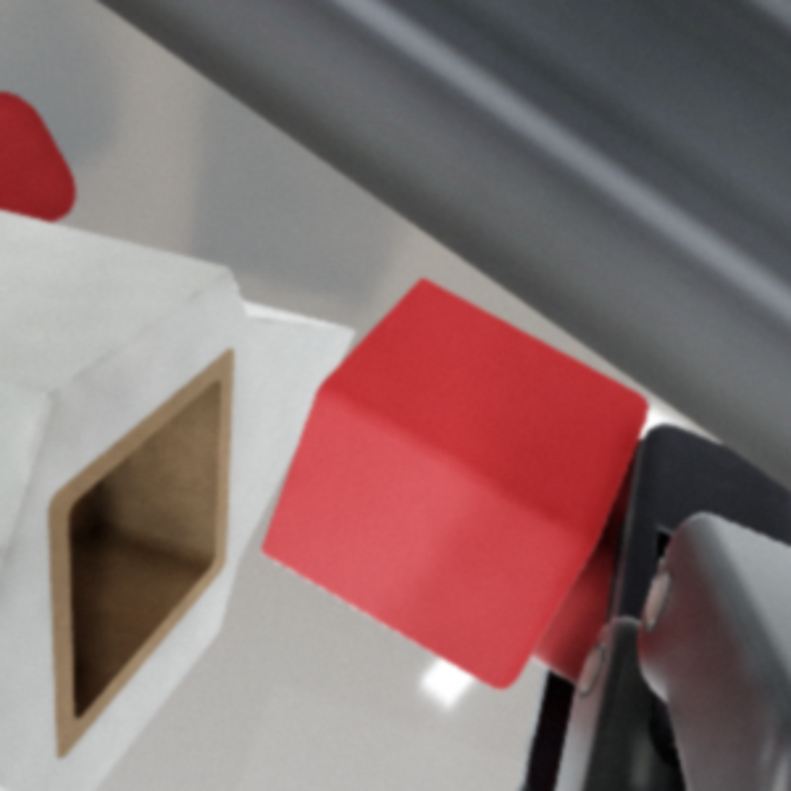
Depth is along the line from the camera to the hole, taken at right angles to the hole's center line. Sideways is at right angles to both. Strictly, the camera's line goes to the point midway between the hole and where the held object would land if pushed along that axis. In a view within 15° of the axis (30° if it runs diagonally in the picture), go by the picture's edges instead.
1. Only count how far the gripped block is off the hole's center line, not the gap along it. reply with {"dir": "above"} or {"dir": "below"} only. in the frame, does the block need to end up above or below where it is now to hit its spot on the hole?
{"dir": "below"}
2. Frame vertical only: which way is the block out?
Toward the top
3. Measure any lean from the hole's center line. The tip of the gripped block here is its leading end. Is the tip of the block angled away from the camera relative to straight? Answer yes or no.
no
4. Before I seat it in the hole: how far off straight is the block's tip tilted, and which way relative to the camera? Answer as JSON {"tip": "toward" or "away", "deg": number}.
{"tip": "toward", "deg": 9}
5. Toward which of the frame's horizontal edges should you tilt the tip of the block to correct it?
Toward the bottom edge
